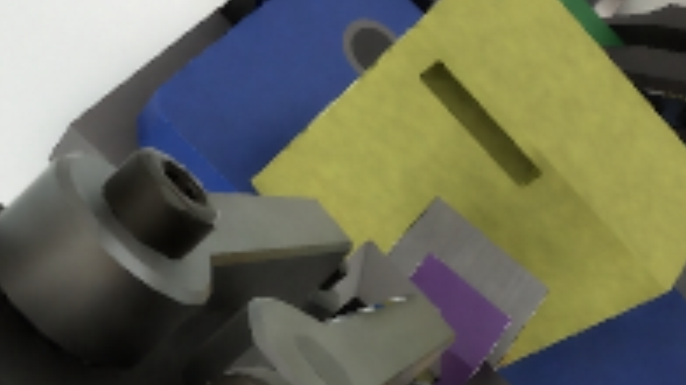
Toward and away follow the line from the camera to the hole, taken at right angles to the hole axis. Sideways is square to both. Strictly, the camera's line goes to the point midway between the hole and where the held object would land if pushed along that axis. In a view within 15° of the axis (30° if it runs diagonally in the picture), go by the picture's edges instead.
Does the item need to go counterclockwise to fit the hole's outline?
No

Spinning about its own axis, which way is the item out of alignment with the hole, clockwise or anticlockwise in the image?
It's out anticlockwise.

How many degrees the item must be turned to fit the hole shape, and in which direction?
11° clockwise

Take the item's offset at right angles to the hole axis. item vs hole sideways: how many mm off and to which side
16 mm, right

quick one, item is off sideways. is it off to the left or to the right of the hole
to the right

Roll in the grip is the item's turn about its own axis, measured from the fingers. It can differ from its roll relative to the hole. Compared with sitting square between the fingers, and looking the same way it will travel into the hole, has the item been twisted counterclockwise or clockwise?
counterclockwise

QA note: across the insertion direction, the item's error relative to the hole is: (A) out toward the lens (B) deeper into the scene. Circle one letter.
B

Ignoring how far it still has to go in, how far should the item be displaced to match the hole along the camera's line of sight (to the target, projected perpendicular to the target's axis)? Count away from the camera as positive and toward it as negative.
-10 mm
